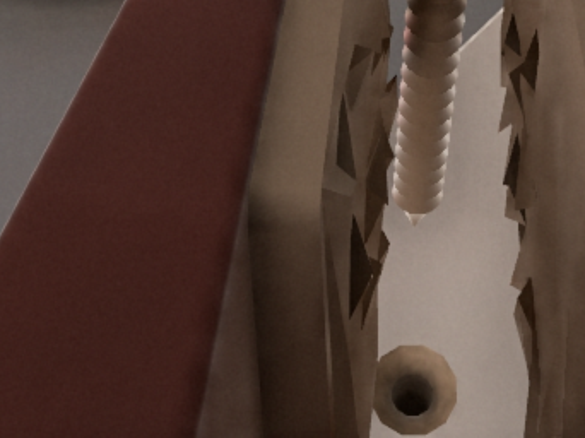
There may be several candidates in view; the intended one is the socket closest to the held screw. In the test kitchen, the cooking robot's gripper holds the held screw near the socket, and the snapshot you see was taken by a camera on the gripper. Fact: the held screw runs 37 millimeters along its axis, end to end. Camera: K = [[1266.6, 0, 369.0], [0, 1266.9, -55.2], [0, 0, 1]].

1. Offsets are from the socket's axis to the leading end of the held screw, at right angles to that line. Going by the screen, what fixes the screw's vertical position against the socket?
Bring it lower
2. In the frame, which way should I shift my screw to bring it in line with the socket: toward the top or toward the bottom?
bottom
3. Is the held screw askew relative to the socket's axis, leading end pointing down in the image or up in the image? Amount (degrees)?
down, 12°
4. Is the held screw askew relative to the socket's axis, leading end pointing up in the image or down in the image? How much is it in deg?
down, 12°
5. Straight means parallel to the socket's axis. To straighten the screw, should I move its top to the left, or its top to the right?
Top to the left
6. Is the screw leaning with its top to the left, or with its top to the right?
Top to the right
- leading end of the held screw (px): (413, 227)
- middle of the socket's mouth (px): (413, 389)
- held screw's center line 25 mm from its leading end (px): (435, 15)
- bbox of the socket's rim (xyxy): [376, 351, 450, 428]
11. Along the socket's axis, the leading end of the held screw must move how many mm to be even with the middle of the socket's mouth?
Hard to tell from nearly end-on: probably 18 to 30 mm. A side view would help.
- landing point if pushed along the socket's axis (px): (407, 305)
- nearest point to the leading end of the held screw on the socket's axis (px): (421, 326)
